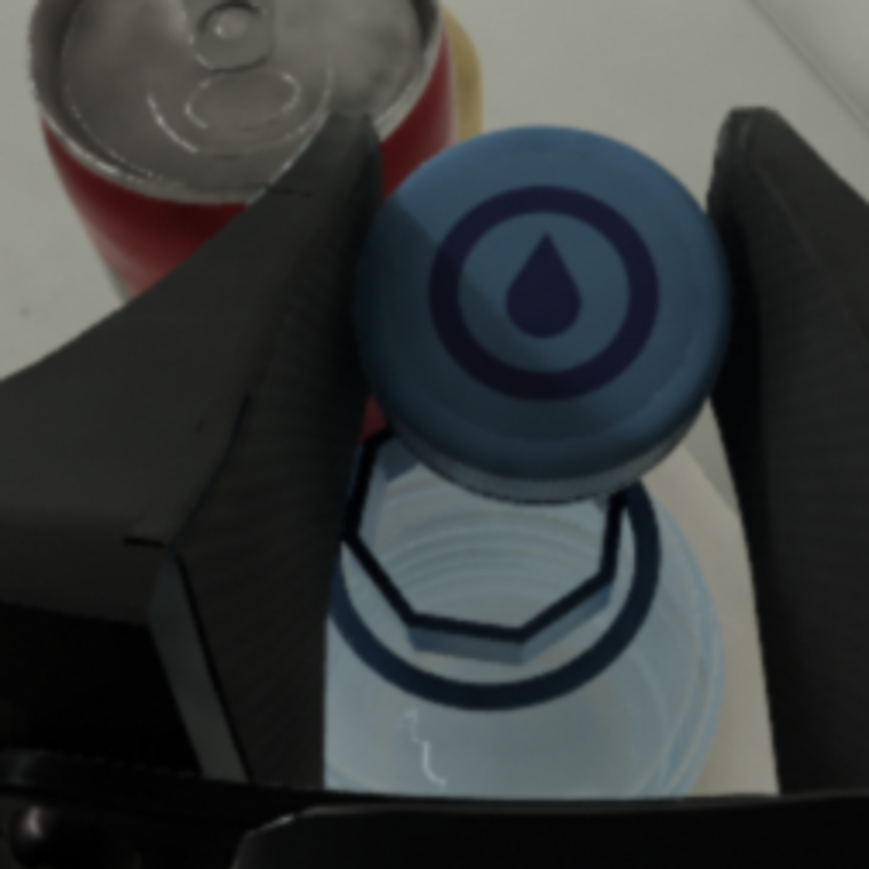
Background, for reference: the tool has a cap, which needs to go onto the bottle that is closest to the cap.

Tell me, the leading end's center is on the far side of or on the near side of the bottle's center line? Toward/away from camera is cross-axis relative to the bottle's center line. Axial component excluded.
far side

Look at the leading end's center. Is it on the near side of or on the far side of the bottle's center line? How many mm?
far side, 14.4 mm

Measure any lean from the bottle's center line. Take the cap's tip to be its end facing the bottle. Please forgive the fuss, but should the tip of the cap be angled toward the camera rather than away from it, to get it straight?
Yes

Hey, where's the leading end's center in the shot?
(539,336)

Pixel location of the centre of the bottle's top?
(485,509)

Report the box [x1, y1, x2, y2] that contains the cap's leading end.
[363, 177, 714, 506]

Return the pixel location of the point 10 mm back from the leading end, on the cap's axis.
(542,303)

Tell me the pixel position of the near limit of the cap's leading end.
(539,508)

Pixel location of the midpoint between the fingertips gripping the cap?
(540,220)

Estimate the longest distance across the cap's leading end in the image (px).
352 px

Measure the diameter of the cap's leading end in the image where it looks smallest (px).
329 px

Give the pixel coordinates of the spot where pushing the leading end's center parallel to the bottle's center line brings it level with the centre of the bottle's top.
(538,365)

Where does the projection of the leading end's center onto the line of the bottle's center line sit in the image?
(483,485)
